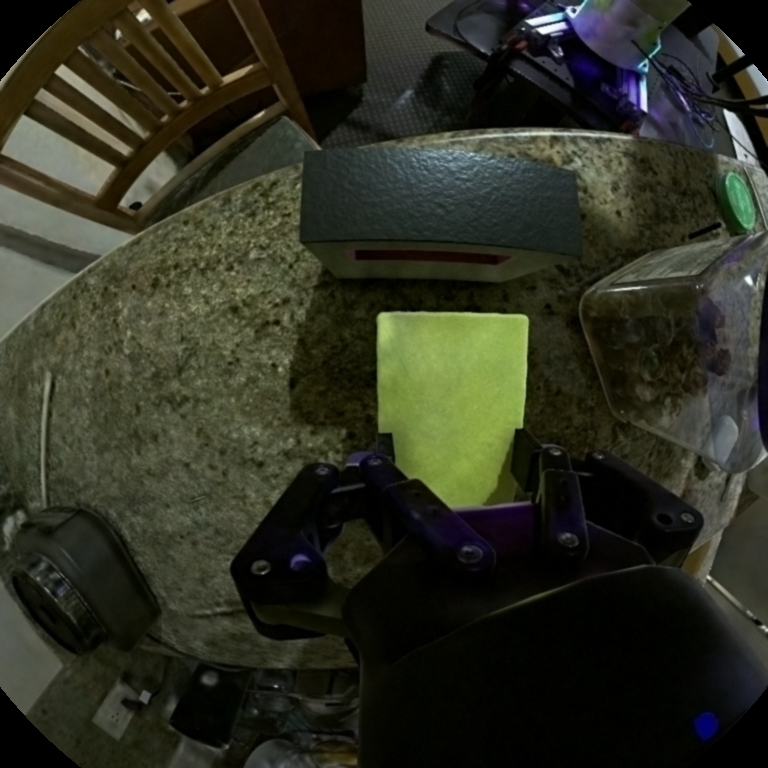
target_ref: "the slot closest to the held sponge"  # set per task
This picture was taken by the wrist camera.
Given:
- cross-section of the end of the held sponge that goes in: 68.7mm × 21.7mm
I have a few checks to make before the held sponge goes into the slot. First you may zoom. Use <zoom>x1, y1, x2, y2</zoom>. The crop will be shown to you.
<zoom>280, 220, 630, 570</zoom>
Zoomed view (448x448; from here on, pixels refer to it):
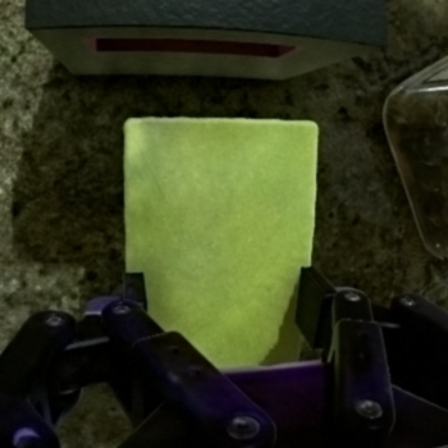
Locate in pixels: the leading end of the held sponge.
(220,118)
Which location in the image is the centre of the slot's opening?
(193,46)
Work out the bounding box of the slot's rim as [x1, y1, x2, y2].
[90, 38, 299, 57]
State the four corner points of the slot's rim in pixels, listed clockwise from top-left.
(90,38), (299,46), (277,57), (96,51)
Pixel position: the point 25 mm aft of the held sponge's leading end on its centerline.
(219,187)
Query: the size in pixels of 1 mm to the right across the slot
2.8
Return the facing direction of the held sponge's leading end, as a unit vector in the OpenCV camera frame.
[-0.01, -0.98, -0.18]
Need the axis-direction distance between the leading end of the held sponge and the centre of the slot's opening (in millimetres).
26
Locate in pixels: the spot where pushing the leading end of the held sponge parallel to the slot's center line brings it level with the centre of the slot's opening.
(220,47)
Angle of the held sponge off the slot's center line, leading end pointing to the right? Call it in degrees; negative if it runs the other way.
-1
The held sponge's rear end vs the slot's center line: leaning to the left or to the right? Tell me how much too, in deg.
1° right
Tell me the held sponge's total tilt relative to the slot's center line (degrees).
1
